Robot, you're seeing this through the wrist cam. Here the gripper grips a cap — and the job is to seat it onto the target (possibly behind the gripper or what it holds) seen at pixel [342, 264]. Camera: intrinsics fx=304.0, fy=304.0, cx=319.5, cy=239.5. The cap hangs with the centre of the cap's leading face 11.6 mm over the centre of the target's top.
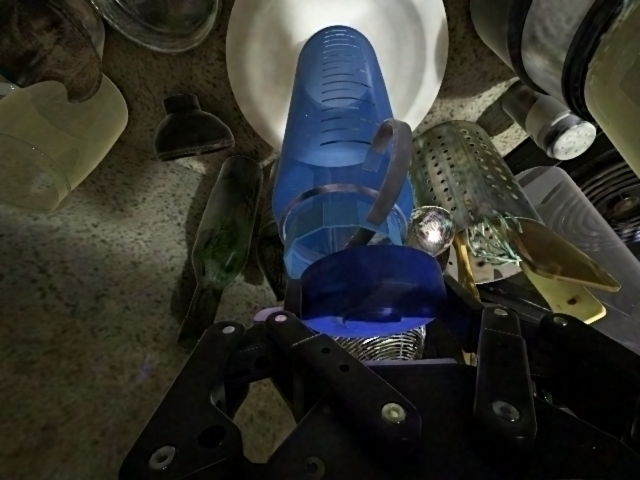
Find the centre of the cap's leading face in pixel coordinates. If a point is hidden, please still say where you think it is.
(368, 280)
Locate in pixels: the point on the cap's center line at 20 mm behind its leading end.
(373, 316)
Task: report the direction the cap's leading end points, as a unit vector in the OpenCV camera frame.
[-0.03, -0.82, 0.57]
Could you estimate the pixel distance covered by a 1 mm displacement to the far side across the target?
1.0
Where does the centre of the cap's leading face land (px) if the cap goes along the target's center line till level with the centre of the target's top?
(366, 262)
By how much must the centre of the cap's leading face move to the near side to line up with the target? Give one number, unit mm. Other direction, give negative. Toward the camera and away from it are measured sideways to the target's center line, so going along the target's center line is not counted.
-0.4
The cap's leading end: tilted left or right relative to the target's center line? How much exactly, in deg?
Left, 1.3°
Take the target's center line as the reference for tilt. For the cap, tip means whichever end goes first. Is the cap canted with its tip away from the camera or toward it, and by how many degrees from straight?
Tip toward the camera, 5.3°
